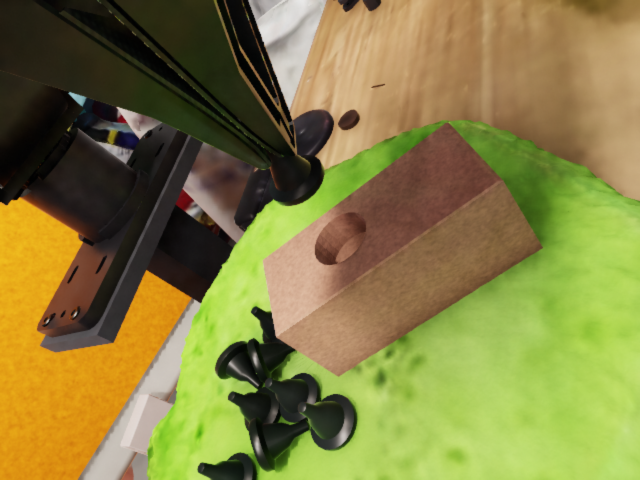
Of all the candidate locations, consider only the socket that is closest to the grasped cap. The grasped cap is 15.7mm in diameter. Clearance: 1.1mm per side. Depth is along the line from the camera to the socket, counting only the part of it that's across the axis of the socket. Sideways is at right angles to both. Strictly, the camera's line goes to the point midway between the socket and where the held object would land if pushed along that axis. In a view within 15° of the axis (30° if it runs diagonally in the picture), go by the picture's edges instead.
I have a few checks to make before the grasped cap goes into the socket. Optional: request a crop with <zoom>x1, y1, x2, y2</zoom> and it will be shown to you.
<zoom>240, 110, 410, 280</zoom>
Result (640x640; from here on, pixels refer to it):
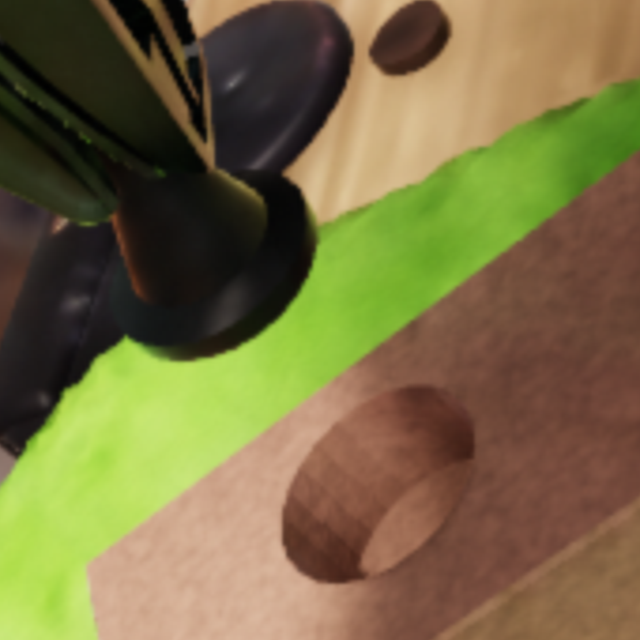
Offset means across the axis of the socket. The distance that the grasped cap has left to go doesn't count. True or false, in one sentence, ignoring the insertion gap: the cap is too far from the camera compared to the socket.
True, it is too far from the camera.
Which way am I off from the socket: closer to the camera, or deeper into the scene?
Deeper into the scene.
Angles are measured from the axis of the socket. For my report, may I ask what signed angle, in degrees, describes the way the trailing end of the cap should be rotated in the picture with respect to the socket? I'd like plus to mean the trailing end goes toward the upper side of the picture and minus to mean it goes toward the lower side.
-5.7°
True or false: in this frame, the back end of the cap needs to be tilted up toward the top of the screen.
False
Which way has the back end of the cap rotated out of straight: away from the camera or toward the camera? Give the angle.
Toward the camera, 6.9°
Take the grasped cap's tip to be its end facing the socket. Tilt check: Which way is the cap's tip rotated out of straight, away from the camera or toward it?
The tip is rotated 6.9° away from the camera.
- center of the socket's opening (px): (374,482)
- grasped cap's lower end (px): (225,280)
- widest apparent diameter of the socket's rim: 236 px
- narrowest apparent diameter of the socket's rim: 147 px
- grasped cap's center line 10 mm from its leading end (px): (151,185)
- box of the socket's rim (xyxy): [280, 385, 475, 584]
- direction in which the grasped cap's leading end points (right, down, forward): [0.47, 0.55, 0.69]
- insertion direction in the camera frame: [0.59, 0.54, 0.60]
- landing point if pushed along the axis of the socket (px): (391,442)
